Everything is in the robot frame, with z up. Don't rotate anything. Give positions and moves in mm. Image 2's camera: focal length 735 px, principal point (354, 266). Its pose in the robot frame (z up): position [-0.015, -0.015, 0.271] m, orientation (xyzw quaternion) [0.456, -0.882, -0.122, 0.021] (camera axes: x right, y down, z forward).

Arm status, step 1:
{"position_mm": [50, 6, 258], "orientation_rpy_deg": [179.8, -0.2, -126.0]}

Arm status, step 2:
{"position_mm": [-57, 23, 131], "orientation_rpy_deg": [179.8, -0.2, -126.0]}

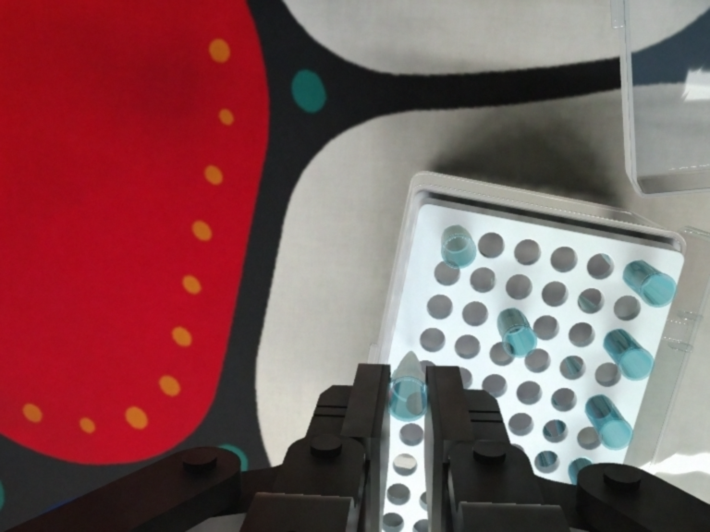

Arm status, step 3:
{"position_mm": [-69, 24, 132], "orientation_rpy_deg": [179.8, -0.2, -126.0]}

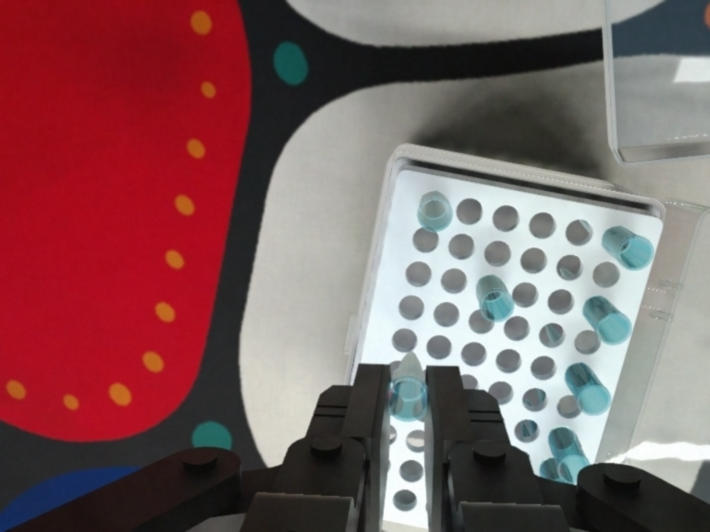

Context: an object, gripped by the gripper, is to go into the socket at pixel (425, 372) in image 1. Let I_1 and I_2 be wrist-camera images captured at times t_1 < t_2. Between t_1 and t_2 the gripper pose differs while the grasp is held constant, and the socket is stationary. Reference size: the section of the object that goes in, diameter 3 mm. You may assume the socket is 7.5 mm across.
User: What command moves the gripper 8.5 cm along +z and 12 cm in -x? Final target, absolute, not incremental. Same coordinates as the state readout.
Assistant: [-189, 24, 217]
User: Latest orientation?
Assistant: [179.8, -0.2, -126.0]
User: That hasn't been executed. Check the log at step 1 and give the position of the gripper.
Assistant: [50, 6, 258]
